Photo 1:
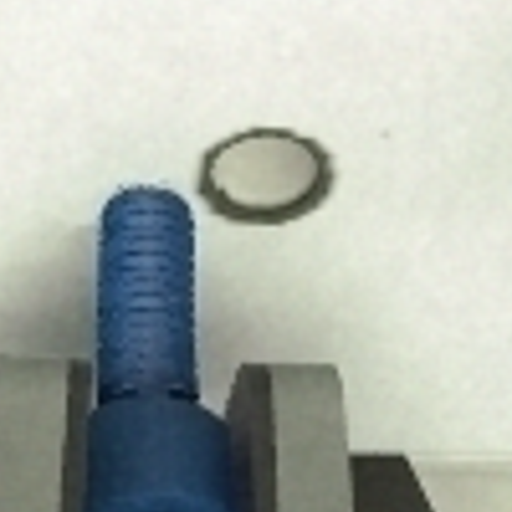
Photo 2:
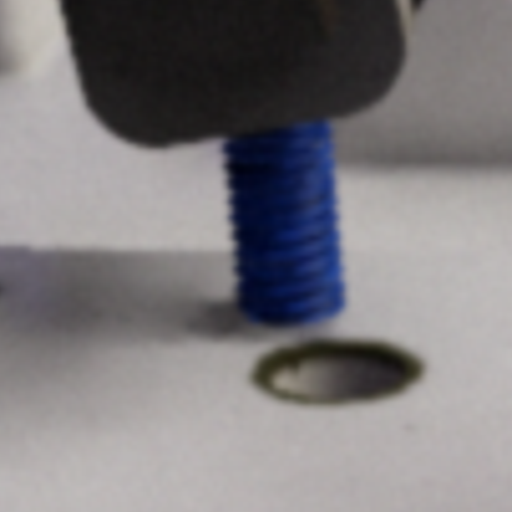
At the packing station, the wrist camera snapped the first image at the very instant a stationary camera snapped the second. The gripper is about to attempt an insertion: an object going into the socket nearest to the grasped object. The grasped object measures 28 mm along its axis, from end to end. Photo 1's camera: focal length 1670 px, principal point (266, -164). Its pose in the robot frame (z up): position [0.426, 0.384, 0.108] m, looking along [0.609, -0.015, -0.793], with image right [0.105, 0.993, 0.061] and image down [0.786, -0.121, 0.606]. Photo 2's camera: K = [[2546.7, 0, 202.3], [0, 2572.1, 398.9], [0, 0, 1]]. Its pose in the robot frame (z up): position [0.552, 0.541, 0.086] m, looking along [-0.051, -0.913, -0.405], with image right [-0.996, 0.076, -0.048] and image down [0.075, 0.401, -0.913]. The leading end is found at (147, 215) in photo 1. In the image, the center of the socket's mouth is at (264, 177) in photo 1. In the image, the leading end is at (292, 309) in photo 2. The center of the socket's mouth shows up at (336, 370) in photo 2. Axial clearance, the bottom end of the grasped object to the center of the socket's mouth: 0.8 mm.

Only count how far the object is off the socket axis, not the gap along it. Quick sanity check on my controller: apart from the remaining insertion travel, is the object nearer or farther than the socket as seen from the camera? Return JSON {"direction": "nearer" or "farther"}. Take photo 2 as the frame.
{"direction": "farther"}
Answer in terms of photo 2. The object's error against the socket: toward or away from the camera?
Away
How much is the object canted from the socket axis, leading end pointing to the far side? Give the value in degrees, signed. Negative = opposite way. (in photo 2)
0.4
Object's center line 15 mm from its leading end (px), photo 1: (150, 376)
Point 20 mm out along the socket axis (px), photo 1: (280, 387)
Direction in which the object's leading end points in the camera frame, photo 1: [-0.07, -0.65, 0.75]
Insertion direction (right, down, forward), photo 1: [-0.06, -0.61, 0.79]
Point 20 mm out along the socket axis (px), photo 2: (328, 93)
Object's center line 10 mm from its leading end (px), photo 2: (278, 179)
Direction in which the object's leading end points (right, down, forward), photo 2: [0.11, 0.91, 0.41]
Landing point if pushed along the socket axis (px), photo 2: (292, 318)
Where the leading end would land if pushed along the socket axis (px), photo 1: (147, 208)
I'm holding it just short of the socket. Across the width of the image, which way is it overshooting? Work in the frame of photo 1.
To the left.
